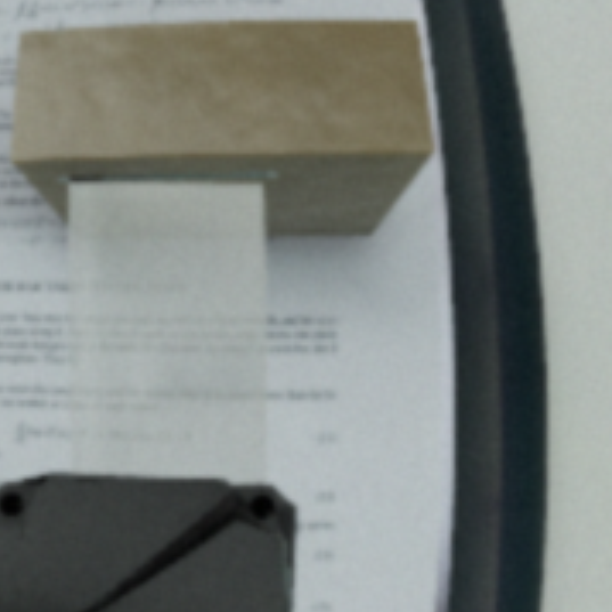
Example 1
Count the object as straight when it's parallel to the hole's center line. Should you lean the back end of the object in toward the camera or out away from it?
toward

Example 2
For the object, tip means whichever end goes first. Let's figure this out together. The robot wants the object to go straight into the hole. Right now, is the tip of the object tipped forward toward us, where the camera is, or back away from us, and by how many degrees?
Forward toward us, 8 degrees.
